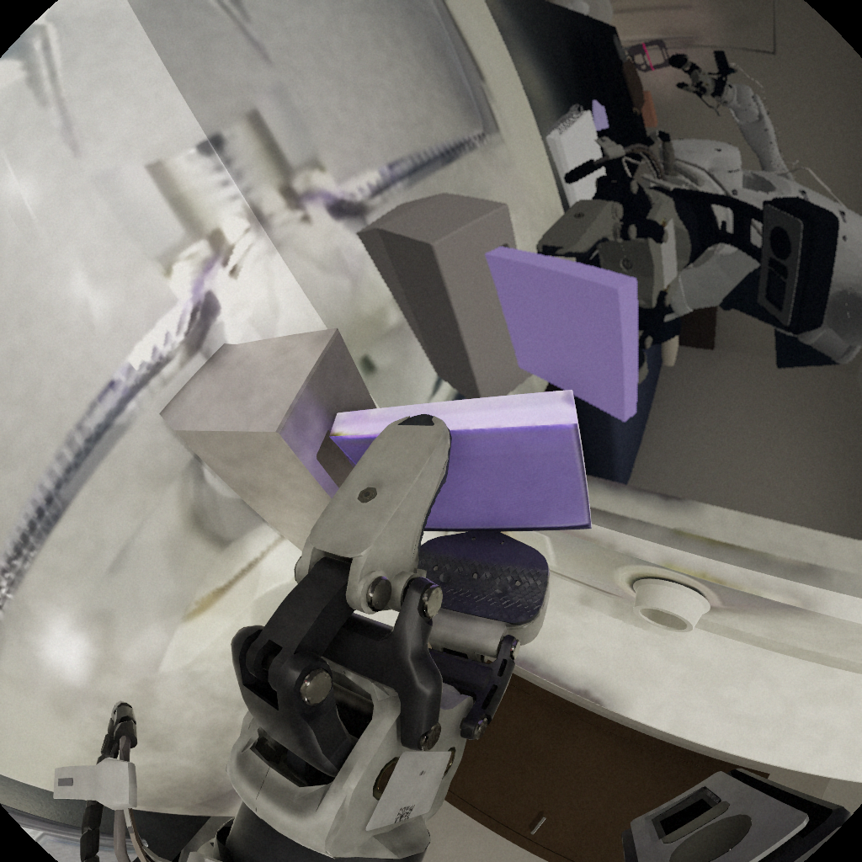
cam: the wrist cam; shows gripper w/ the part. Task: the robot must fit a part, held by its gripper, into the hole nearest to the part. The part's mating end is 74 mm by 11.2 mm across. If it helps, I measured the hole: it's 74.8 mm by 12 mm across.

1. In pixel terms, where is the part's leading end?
(382, 481)
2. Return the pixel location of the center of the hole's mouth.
(363, 500)
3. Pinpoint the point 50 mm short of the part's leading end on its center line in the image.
(504, 476)
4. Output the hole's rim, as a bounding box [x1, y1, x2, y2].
[319, 430, 393, 548]
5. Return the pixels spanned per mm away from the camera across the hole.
1.2
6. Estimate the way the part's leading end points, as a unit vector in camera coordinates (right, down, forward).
[-0.90, 0.08, 0.43]
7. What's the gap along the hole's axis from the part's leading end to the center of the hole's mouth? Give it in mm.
7.3 mm
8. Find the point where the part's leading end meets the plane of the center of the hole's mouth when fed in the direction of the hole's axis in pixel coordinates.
(366, 480)
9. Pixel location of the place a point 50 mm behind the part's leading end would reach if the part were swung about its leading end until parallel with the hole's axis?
(507, 487)
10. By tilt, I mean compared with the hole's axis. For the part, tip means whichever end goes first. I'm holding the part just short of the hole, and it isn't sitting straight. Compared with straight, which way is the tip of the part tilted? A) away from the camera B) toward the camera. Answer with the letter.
A
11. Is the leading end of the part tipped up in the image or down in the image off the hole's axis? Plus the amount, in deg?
Down, 4°
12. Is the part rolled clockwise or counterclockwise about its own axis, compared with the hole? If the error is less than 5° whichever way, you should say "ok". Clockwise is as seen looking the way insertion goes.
ok
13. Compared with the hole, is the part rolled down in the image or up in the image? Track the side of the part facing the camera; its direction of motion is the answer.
Down
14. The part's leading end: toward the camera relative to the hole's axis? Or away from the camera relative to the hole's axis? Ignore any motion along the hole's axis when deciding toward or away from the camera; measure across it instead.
Away
